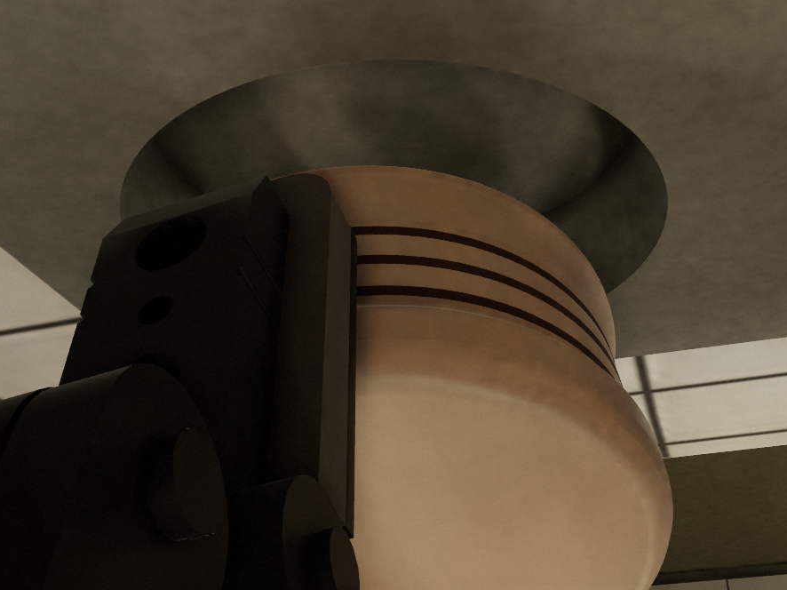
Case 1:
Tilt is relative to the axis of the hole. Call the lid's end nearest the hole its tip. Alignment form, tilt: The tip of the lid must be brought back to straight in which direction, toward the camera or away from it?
The tip must be brought back 20° toward the camera.

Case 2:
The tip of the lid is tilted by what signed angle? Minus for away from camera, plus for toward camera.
-20°

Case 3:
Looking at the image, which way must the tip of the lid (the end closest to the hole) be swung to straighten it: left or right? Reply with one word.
right

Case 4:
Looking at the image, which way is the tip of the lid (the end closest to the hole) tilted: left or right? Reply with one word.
left

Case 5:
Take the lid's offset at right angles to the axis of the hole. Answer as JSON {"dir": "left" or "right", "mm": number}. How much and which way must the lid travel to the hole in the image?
{"dir": "right", "mm": 4}

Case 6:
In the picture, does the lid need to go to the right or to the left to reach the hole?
It needs to go to the right.

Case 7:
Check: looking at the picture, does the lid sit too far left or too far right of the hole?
Too far left

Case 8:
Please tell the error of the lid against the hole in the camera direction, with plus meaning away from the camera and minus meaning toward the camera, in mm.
+12 mm
